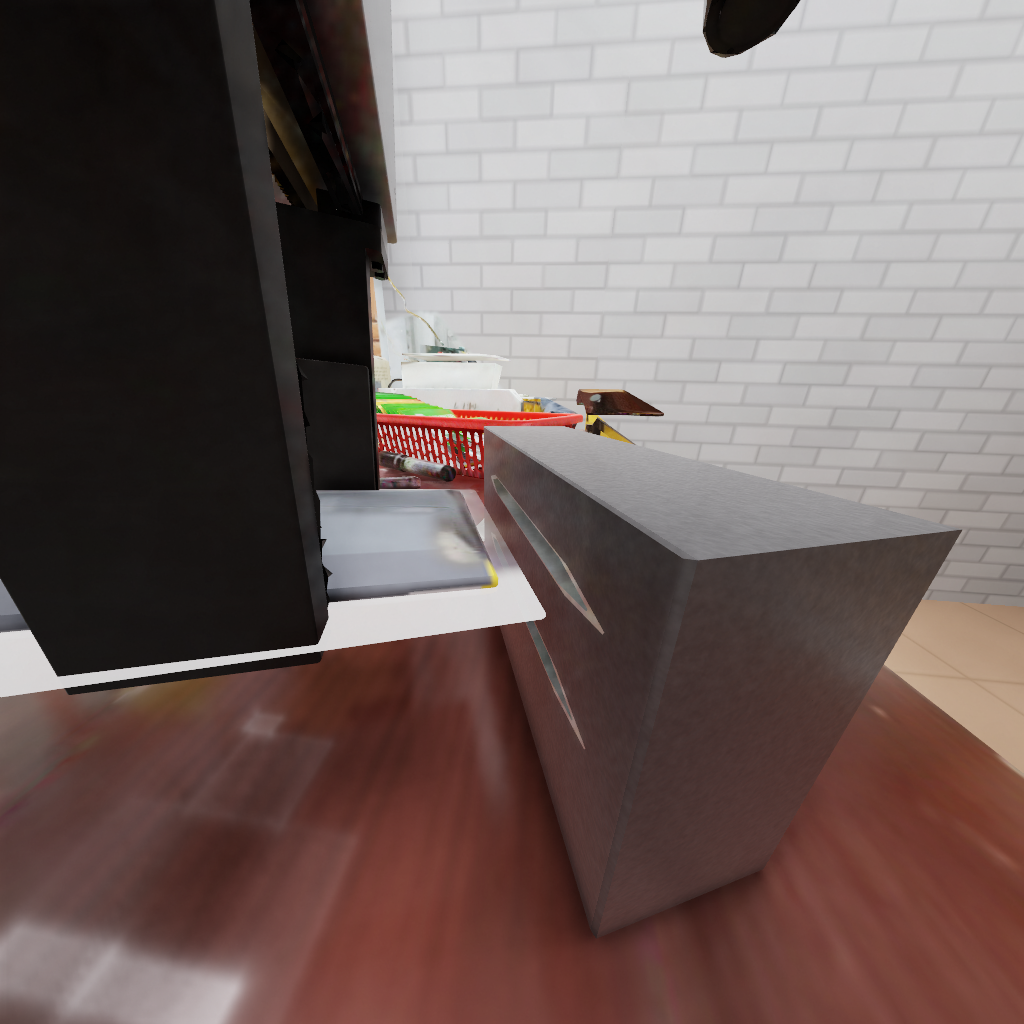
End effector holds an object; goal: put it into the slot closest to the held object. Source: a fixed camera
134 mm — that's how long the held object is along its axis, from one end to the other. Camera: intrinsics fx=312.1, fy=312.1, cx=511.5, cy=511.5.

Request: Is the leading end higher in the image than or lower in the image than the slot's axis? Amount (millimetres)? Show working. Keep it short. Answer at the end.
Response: Leading end at (498, 527), slot at (520, 517)
Gap along the axis ≈ 5.4 mm
Pushed straight in, it lands at (516, 526)
Its miss has a component of 8.7 px down in the image
Scale that way ≈ 3.38 px/mm
Offset = 8.7 / 3.38 = 2.6 mm
Answer: 2.6 mm lower
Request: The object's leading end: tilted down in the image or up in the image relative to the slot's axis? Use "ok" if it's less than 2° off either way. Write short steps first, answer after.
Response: Leading end at (498, 527)
30 mm back along its center line: (392, 533)
If it were straight, that would be at (393, 535)
The difference has a component of 1.7 px up in the image
At about 3.63 px/mm, that's 1.7 / 3.63 = 0.5 mm
Its tail end leans asin(0.5 / 30) = 1° that way, so its leading end points down in the image
Answer: ok
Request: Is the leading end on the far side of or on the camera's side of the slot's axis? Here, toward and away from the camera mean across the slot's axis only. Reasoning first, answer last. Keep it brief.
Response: Leading end at (498, 527), slot at (520, 517)
Gap along the axis ≈ 5.4 mm
Pushed straight in, it lands at (516, 526)
Its miss has a component of 4.5 px away from the camera
Scale that way ≈ 0.84 px/mm
Offset = 4.5 / 0.84 = 5.4 mm
Answer: far side
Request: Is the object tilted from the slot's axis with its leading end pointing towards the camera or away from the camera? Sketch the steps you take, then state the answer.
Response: If it were straight, the object would be seen about 79° from end-on
It's seen about 76° from end-on
Its tail end leans 79 - 76 = 3° towards the camera, so its leading end points away from the camera
Answer: away
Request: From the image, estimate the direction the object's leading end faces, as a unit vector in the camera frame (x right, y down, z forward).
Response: [0.96, -0.04, 0.29]
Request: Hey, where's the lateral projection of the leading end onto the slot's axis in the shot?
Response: (501, 518)
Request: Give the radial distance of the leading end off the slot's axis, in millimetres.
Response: 5.9
